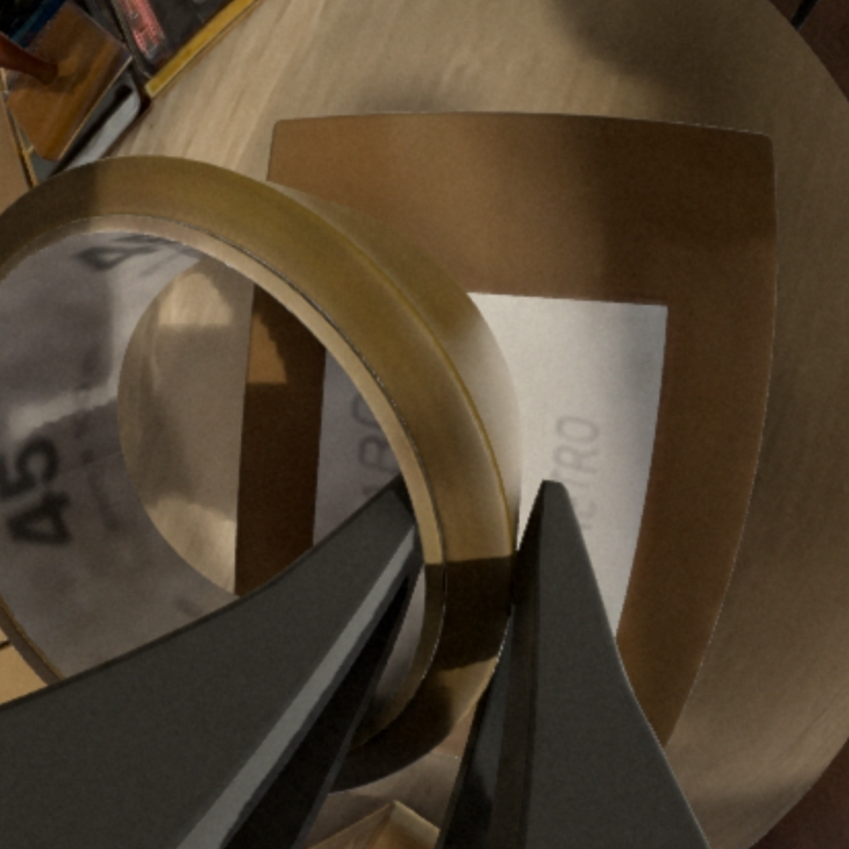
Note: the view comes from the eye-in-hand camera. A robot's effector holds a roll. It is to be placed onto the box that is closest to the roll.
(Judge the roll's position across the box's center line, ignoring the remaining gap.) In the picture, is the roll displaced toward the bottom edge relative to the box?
No

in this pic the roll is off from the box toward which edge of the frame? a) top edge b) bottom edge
a

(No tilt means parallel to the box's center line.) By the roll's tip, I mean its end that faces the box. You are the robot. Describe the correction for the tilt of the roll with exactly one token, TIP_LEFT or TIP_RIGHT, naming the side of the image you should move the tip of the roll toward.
TIP_RIGHT

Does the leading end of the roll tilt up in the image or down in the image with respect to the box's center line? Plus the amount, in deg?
up, 6 deg

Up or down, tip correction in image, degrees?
Down 6°

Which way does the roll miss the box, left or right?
left

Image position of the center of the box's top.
(475, 484)

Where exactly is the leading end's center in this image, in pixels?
(270, 444)

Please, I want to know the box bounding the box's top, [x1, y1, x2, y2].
[232, 120, 774, 793]

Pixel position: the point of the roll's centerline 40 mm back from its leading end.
(143, 526)

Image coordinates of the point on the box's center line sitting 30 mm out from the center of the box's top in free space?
(437, 536)

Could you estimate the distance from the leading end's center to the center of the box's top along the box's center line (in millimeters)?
15.5 mm

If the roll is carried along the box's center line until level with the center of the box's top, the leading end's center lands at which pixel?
(307, 432)
